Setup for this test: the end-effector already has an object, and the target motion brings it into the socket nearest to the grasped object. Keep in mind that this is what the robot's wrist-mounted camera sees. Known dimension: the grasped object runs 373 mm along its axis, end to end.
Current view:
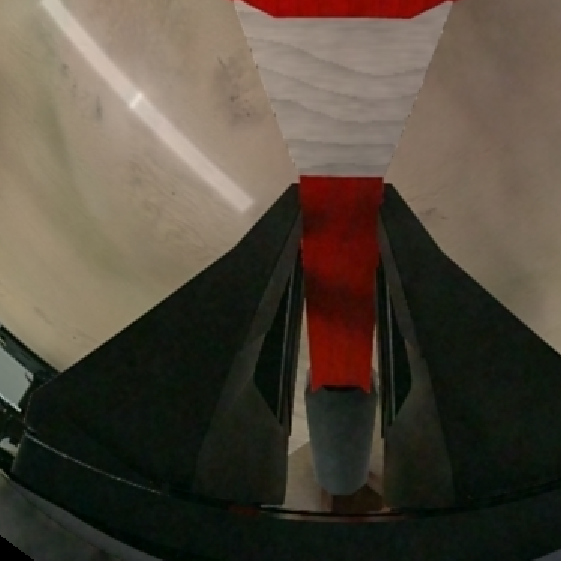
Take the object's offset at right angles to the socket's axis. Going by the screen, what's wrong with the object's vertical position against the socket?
It's high
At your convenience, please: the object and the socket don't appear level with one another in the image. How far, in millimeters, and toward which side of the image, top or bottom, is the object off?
Toward the top, 12.9 mm
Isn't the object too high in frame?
Yes
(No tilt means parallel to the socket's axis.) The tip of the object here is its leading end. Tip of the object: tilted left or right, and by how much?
Left by 3.4°
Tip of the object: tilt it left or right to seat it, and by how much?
Right by 3.4°
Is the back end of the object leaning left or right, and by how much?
Right, 3.4°
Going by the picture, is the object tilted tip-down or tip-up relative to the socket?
tip-down
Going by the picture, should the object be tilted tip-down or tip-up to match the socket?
tip-up
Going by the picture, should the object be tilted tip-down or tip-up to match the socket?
tip-up
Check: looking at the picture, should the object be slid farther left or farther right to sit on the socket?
Farther right
